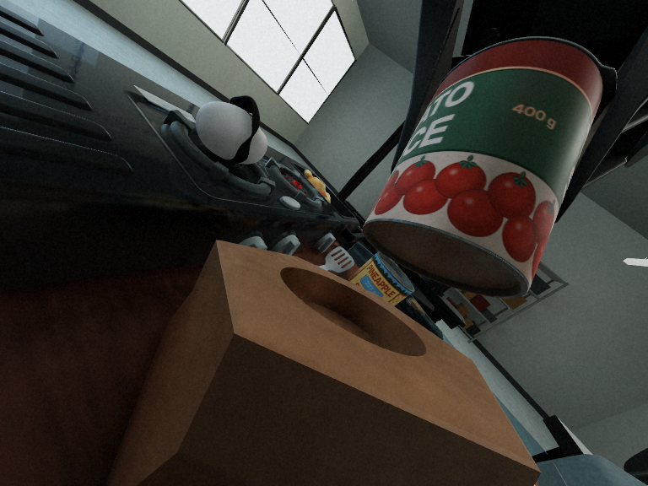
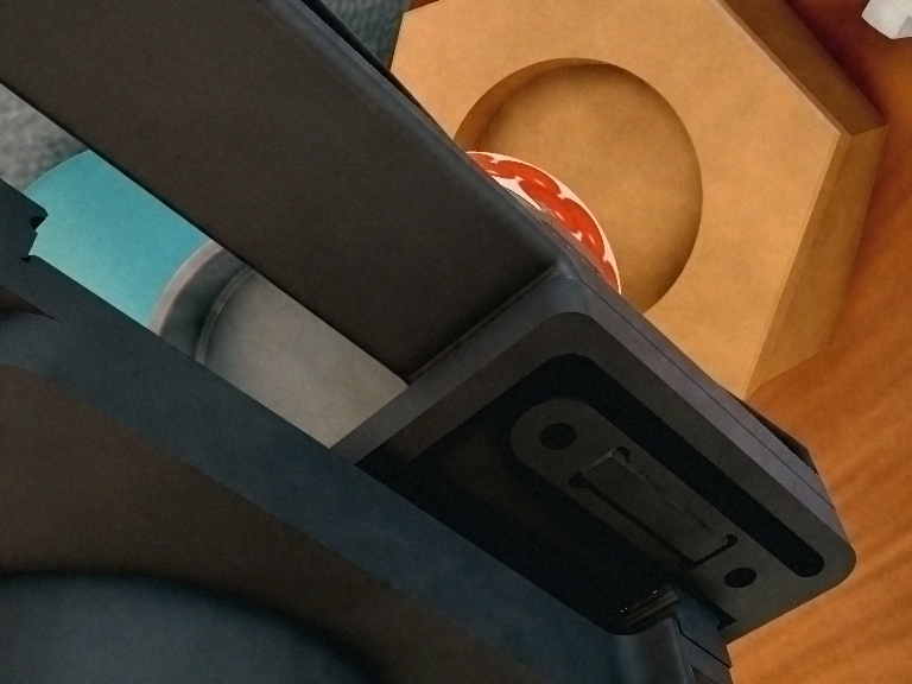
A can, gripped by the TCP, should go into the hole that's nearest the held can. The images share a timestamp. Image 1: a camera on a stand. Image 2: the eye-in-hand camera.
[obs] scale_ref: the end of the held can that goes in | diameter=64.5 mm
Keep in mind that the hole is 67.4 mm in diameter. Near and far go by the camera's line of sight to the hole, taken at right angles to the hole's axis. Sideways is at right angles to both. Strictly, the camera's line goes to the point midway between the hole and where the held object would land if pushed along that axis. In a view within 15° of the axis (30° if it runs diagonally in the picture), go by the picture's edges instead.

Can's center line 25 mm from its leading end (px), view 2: [443, 326]
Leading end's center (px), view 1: [429, 261]

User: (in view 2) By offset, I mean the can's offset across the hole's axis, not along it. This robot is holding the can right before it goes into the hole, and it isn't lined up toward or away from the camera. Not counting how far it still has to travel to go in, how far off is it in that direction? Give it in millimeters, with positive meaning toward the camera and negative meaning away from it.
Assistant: -12 mm

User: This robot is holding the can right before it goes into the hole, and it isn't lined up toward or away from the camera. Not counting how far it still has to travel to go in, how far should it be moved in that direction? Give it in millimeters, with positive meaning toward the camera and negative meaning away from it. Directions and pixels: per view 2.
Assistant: +12 mm
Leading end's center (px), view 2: [477, 297]
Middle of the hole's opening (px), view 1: [350, 302]
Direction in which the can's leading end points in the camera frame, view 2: [0.29, -0.27, 0.92]
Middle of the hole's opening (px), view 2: [564, 200]
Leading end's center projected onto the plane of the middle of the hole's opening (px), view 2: [530, 283]
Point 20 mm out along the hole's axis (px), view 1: [370, 262]

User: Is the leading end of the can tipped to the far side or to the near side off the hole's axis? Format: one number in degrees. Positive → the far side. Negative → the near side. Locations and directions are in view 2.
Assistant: 8

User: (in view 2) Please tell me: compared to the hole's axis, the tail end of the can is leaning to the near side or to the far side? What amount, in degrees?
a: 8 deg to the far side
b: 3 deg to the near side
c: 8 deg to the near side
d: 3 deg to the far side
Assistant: c
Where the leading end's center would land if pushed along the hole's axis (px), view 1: [396, 325]
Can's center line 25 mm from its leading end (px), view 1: [451, 212]
